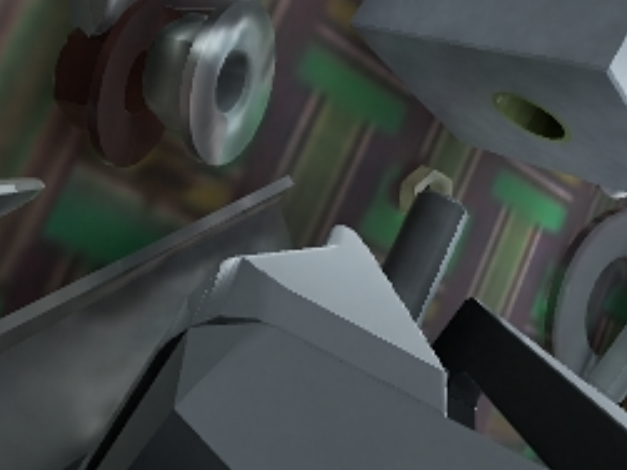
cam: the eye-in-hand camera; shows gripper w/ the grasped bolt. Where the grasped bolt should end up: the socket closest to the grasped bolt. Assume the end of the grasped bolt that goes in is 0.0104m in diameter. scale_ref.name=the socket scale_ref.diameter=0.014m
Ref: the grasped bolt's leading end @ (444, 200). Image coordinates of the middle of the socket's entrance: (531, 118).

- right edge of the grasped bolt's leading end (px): (471, 212)
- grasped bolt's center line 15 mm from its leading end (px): (410, 276)
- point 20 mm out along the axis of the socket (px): (478, 210)
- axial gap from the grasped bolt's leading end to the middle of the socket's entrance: 21.2 mm
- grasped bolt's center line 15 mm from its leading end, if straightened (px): (401, 273)
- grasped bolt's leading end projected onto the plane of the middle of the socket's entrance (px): (500, 104)

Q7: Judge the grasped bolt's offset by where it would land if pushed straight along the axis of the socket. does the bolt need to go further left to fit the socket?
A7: no

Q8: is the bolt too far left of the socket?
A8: yes

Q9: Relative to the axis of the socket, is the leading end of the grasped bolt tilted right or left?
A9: left

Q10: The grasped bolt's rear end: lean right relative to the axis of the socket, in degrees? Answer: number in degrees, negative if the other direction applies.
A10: 6
